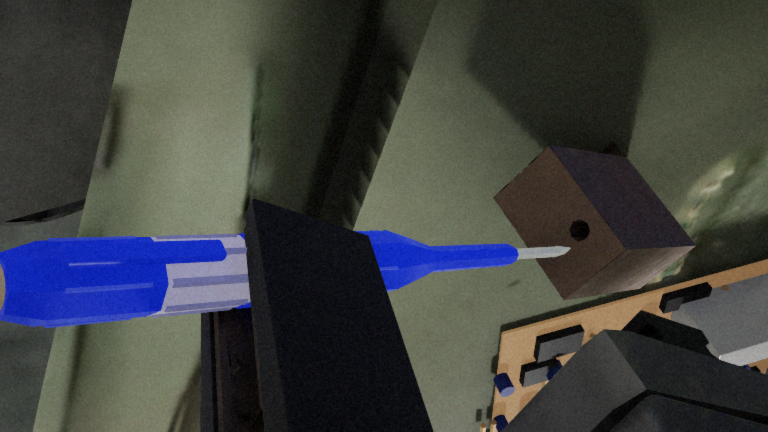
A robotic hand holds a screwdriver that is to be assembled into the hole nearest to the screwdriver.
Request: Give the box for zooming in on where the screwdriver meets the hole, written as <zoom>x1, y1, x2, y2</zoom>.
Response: <zoom>510, 190, 630, 310</zoom>
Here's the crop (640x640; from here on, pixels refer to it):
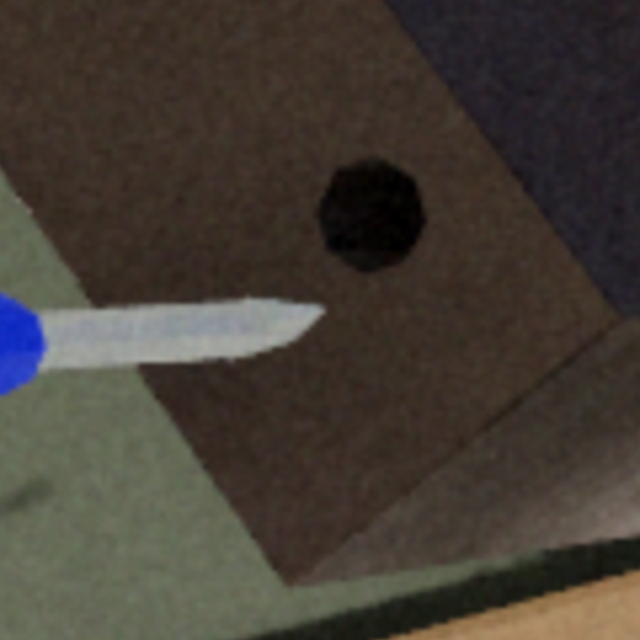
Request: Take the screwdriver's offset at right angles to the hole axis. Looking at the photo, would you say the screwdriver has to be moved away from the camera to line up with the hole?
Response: Yes
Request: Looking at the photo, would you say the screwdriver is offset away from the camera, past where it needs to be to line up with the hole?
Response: No
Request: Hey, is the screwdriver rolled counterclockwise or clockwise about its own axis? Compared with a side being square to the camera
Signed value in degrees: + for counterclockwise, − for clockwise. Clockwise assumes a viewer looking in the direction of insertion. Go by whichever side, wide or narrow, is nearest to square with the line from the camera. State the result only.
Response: 33.7
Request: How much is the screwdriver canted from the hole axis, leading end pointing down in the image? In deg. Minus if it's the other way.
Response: -0.4
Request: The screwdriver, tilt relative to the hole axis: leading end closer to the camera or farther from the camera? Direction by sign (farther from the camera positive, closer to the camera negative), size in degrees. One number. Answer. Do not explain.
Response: -6.6
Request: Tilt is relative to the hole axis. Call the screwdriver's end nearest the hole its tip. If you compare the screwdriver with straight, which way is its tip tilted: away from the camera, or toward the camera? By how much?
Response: Toward the camera, 6.6 degrees
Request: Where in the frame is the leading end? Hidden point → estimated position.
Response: (310, 324)
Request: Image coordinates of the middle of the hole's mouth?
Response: (370, 215)
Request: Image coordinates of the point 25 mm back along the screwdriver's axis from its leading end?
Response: (35, 341)
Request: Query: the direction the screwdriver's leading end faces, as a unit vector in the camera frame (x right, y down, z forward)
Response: [0.71, -0.01, 0.70]
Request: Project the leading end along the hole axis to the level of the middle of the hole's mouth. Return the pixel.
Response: (432, 317)
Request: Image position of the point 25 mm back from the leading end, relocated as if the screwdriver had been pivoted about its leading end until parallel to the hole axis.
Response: (83, 336)
